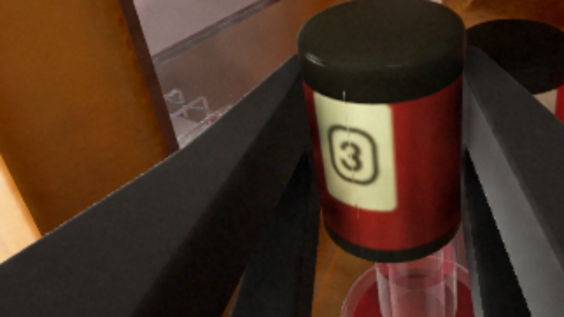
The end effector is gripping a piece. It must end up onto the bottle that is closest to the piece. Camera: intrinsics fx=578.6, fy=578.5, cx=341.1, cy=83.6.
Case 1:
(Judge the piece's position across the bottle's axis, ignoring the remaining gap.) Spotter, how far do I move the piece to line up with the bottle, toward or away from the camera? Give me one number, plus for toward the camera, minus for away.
+1.5 mm
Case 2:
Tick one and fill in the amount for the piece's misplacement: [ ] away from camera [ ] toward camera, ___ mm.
Away from camera, 1.5 mm
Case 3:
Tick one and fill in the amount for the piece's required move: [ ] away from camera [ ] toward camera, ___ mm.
Toward camera, 1.5 mm
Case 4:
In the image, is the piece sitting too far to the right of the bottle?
No
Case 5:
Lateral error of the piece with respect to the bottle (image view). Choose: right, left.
Left
